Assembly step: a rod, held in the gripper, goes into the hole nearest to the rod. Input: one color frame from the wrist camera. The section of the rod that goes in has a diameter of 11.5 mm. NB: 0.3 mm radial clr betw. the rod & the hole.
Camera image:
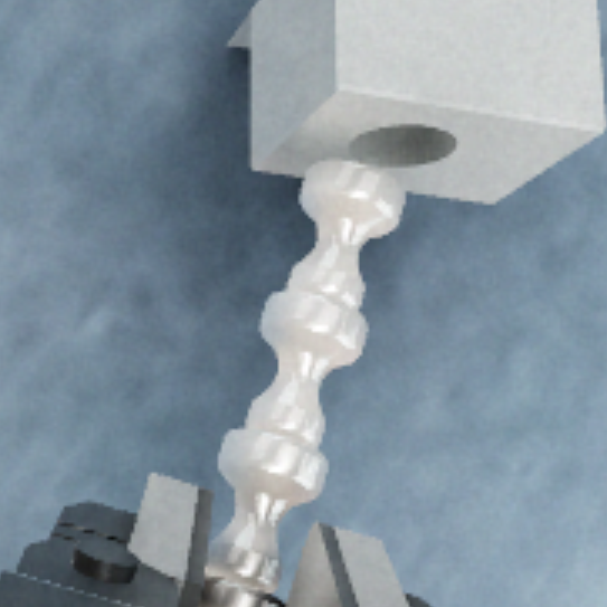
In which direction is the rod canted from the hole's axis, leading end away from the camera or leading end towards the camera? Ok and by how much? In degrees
away, 3°

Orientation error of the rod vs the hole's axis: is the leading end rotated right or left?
right

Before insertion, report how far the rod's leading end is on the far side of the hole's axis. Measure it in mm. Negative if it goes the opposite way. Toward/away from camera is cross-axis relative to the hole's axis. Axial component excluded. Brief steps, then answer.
Leading end at (357, 180), hole at (402, 146)
Gap along the axis ≈ 3.4 mm
Pushed straight in, it lands at (356, 152)
Its miss has a component of 3.8 px away from the camera
Scale that way ≈ 3.41 px/mm
Offset = 3.8 / 3.41 = 1.1 mm
So: +1.1
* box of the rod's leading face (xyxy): [308, 155, 407, 203]
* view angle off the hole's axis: 67°
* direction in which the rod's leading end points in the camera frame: [0.29, -0.91, 0.29]
